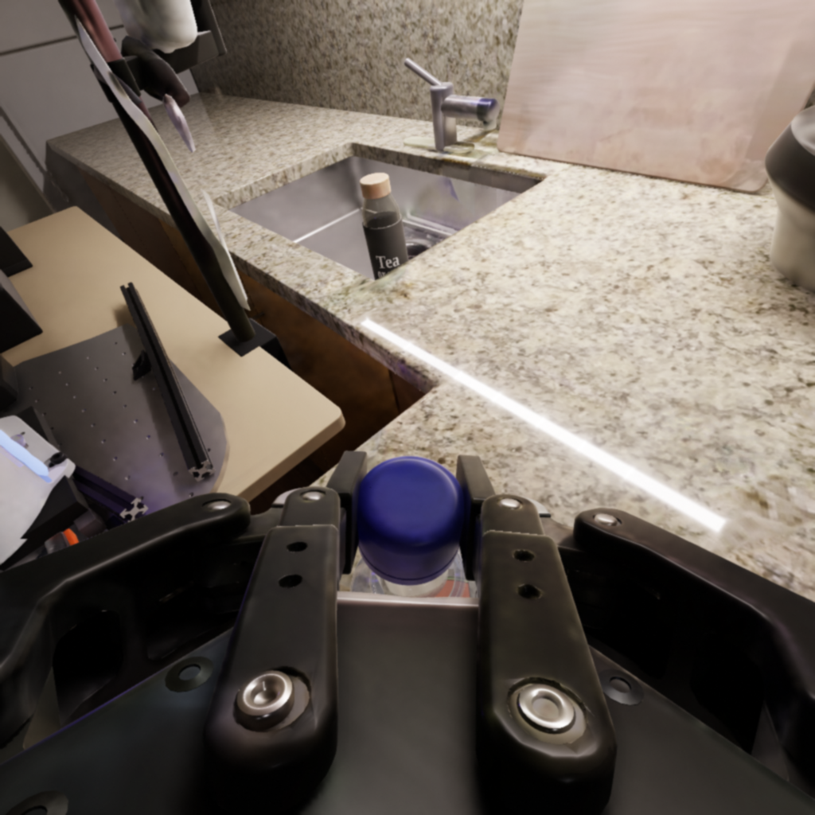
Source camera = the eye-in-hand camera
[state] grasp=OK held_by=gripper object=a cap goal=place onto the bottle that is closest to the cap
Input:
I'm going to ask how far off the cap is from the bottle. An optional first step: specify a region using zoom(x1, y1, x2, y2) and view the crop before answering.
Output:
zoom(330, 460, 490, 620)
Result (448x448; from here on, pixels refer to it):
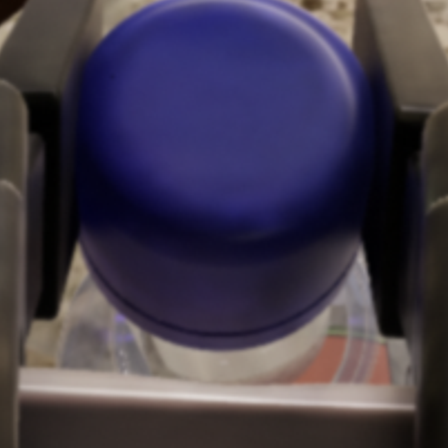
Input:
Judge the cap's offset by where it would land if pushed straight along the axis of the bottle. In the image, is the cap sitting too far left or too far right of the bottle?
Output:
Right
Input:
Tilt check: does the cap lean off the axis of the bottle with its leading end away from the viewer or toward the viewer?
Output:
away
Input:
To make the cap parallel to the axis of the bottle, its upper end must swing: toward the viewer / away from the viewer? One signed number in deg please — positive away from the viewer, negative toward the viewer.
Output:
3
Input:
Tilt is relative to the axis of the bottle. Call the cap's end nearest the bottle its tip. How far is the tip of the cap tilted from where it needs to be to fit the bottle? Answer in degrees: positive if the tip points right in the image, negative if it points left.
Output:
-9°
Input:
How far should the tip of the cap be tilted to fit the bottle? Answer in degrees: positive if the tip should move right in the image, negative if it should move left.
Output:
+9°
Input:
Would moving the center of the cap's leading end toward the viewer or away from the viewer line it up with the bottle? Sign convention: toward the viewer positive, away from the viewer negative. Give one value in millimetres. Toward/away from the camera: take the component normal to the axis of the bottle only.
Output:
2
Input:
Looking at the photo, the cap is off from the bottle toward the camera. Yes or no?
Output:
No
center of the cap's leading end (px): (219, 209)
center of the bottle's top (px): (220, 248)
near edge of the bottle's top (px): (254, 358)
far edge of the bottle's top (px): (191, 152)
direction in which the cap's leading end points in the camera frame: [-0.02, 0.68, 0.73]
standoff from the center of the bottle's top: 5 mm
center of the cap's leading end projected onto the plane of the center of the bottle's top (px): (225, 230)
